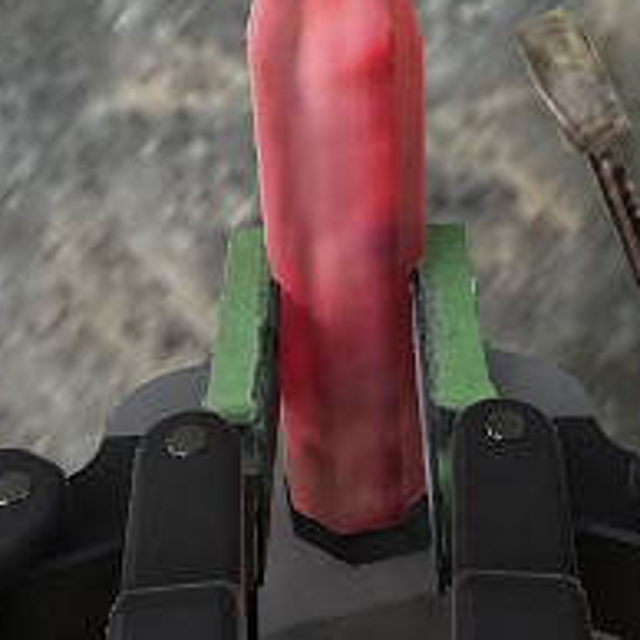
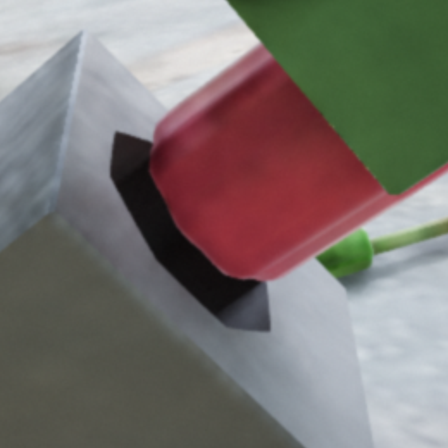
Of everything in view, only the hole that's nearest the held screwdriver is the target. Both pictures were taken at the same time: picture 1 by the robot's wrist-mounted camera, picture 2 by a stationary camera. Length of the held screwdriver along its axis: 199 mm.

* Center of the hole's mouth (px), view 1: (371, 486)
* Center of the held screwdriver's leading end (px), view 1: (357, 483)
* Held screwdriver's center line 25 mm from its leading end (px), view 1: (349, 364)
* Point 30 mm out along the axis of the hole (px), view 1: (351, 347)
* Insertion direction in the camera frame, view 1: [0.12, 0.90, 0.42]
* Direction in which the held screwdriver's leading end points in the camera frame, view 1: [0.06, 0.91, 0.41]
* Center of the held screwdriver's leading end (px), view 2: (202, 209)
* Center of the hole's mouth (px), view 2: (192, 230)
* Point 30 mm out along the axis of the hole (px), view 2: (399, 76)
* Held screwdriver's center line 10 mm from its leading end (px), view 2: (267, 164)
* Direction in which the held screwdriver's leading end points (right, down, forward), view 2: [-0.69, 0.54, 0.49]
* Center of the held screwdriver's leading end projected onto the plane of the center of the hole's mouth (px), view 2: (190, 218)
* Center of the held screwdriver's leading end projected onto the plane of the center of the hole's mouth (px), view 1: (358, 491)
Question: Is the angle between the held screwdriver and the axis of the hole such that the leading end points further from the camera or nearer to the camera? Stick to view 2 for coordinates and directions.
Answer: Further
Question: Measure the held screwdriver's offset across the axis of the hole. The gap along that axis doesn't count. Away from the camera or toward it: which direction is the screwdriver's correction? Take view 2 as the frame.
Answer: Toward the camera.
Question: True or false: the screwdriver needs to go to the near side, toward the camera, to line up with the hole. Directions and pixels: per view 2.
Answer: True
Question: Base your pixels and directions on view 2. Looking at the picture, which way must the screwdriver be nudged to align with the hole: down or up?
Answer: Down
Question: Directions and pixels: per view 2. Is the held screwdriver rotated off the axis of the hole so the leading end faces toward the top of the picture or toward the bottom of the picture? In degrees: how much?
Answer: 2.0° up
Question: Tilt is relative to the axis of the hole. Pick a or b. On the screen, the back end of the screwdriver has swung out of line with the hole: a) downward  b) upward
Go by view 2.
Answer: a
